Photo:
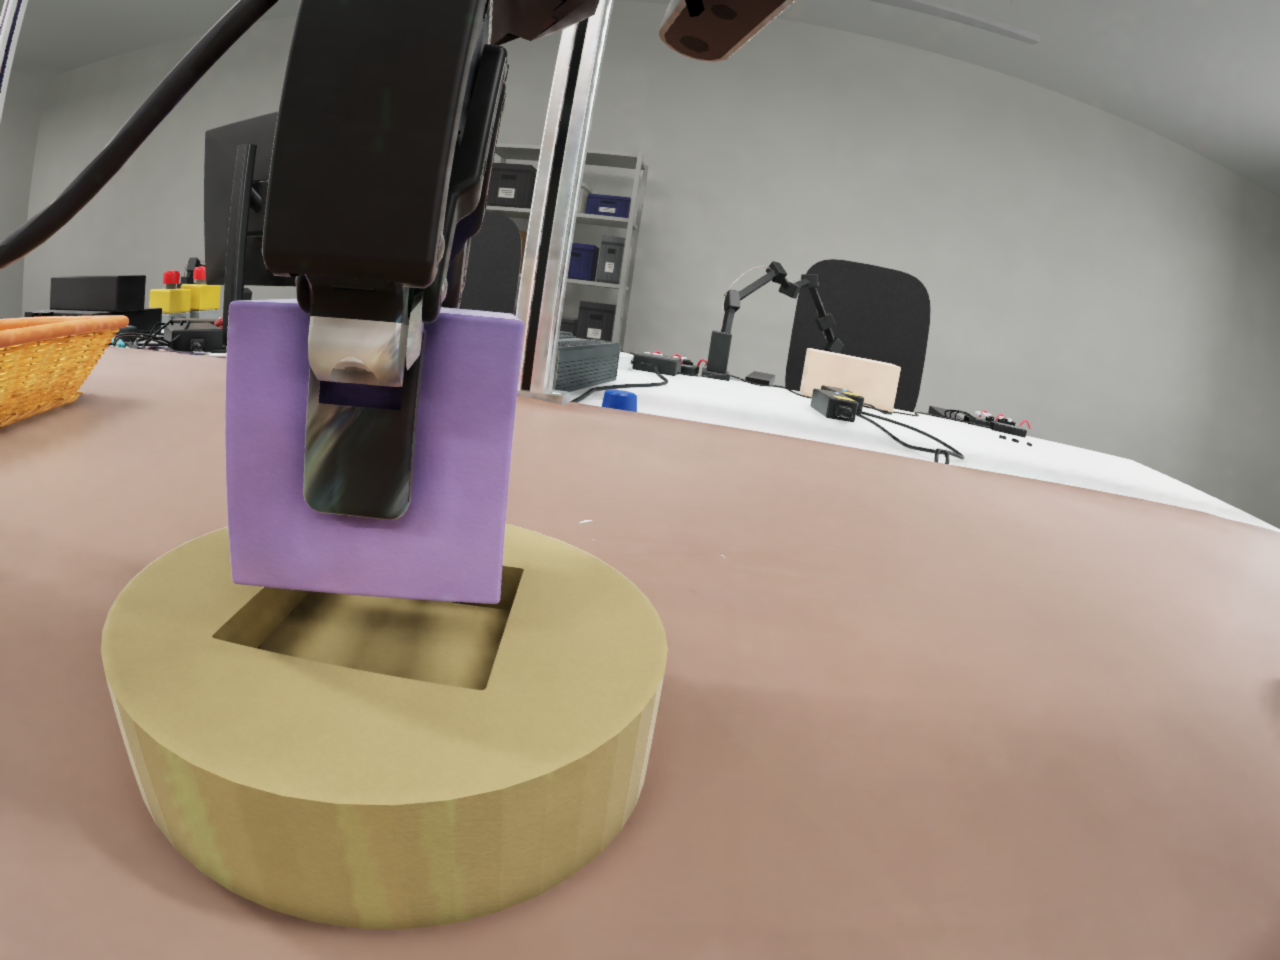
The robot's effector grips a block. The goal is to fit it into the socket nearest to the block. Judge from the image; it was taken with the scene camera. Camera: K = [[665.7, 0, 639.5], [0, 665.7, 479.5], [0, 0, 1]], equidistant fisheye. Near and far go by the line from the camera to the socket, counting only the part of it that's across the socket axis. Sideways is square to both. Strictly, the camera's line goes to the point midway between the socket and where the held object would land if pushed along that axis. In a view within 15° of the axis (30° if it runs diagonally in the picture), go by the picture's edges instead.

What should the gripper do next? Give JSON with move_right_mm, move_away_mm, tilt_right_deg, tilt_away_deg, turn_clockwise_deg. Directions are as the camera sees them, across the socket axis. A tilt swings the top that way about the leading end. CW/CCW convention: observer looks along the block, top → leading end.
{"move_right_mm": 0.5, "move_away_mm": -4.9, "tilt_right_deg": 0, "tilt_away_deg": -1, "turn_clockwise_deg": 11}
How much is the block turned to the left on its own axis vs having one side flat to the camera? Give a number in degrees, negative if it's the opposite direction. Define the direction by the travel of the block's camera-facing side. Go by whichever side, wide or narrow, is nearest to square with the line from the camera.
8
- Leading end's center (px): [380, 547]
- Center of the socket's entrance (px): [382, 600]
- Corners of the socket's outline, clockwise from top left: [210, 637], [318, 538], [524, 568], [485, 690]
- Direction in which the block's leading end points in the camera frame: [-0.13, 0.96, 0.24]
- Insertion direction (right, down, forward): [-0.13, 0.96, 0.26]
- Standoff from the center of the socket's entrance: 13.0 mm
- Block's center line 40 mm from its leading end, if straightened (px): [385, 392]
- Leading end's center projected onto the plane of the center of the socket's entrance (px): [380, 592]
